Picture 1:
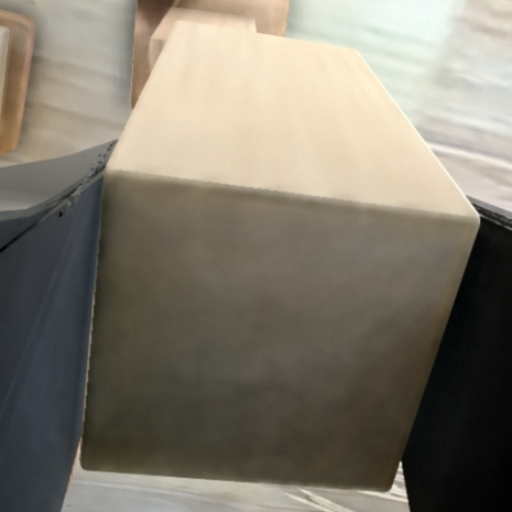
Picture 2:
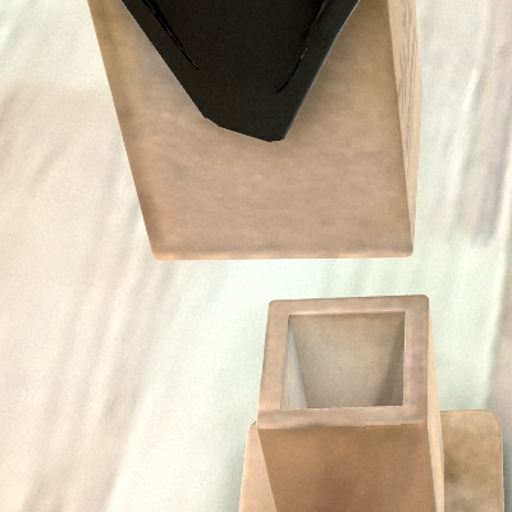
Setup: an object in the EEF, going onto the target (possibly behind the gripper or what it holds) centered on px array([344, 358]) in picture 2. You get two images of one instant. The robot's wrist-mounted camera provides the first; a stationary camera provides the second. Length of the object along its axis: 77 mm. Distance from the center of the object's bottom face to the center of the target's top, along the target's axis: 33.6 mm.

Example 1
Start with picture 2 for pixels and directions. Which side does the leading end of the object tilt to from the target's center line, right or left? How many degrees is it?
0 deg
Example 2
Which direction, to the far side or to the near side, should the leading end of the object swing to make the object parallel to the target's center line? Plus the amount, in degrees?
0 deg
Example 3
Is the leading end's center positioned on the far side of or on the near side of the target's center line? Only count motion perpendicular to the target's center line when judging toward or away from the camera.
far side
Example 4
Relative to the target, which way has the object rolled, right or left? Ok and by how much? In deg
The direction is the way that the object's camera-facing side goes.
left, 1 deg
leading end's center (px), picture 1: (253, 122)
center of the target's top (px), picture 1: (199, 95)
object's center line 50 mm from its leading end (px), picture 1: (260, 232)
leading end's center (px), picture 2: (294, 173)
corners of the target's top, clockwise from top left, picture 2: (267, 297), (430, 291), (428, 424), (252, 430)
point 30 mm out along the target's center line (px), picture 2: (326, 246)
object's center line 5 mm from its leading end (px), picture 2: (291, 152)
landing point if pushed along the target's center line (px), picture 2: (316, 300)
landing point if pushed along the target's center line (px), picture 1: (251, 81)
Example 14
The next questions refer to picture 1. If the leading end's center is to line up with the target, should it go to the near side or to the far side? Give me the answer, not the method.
far side
